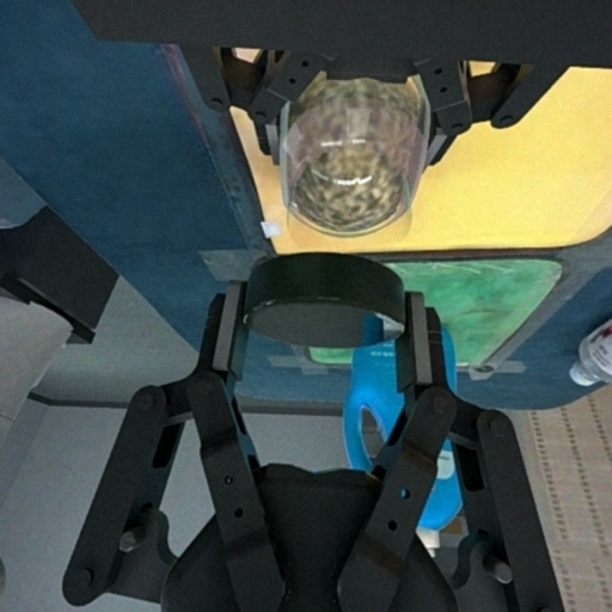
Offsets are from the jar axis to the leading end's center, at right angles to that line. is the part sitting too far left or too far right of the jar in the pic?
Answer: too far left
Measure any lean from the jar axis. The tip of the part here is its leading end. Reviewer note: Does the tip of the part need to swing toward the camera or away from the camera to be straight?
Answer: The tip needs to swing 11° away from the camera.
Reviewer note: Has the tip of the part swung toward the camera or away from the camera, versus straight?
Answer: The tip has swung 11° toward the camera.
